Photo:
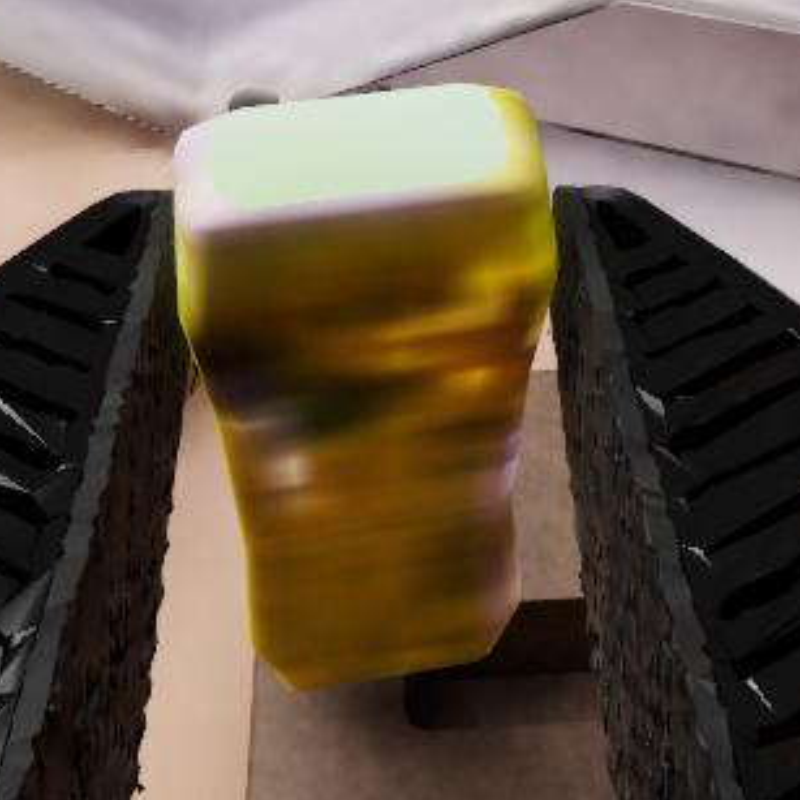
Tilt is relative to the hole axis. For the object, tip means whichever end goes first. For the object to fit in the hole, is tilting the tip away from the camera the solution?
No
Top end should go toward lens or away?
away
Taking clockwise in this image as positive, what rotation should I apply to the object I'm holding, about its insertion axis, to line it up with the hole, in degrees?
+7°
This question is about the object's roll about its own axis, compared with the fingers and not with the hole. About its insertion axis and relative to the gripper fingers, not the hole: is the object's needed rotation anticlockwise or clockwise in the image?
clockwise
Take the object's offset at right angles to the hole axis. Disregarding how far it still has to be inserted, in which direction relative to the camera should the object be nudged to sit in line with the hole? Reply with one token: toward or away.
away
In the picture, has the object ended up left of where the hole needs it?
Yes
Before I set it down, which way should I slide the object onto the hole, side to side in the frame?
Right
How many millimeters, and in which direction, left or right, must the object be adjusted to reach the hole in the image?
17 mm, right
